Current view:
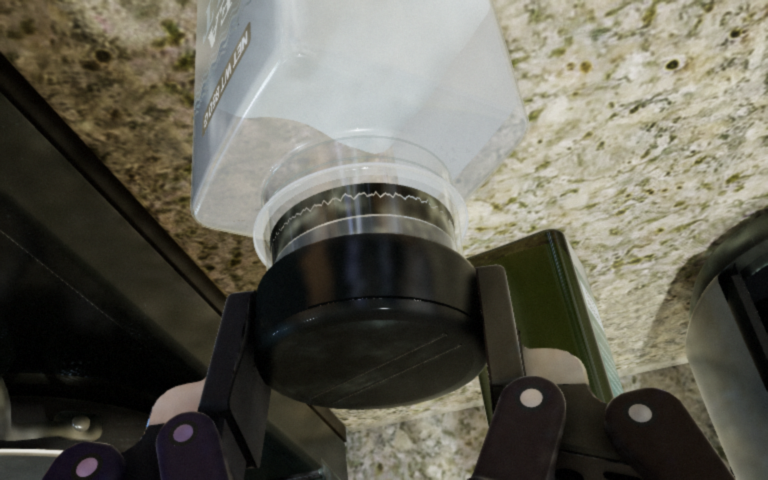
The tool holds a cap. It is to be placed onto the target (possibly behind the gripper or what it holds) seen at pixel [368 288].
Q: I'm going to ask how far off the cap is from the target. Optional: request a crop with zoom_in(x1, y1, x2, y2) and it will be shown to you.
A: zoom_in(220, 10, 590, 380)
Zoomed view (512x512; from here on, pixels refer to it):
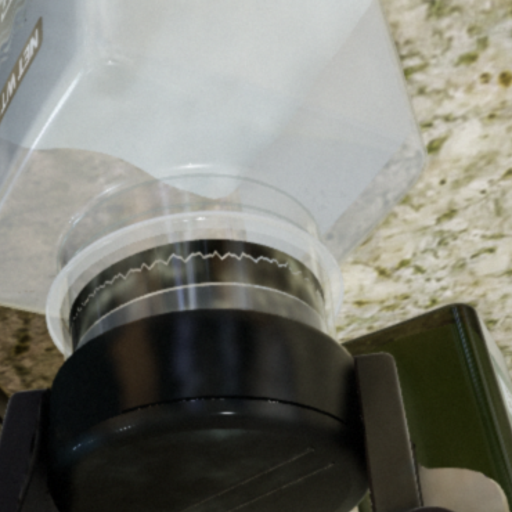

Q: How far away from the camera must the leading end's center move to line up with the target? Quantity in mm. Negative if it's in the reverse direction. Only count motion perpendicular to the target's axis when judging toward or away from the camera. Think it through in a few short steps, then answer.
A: Leading end at (206, 394), target at (205, 385)
Gap along the axis ≈ 1.8 mm
Pushed straight on, it lands at (205, 385)
Its miss has a component of 0.4 px away from the camera
Scale that way ≈ 2.84 px/mm
Offset = 0.4 / 2.84 = 0.1 mm
Final answer: -0.1

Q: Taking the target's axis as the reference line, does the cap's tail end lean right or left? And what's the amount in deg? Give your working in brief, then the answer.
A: Leading end at (206, 394)
10 mm back along its center line: (209, 444)
If it were straight, that would be at (212, 444)
The difference has a component of 3.5 px left
At about 5.8 px/mm, that's 3.5 / 5.8 = 0.6 mm
Its tail end leans asin(0.6 / 10) = 3° that way, so its leading end points right
Final answer: 3 degrees left

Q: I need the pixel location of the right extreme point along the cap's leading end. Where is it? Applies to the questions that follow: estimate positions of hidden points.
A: (360, 383)

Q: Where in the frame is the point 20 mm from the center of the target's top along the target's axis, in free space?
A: (218, 487)

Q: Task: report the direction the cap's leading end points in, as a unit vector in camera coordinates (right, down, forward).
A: [-0.06, -0.83, 0.56]

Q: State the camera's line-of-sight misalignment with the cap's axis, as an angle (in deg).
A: 60
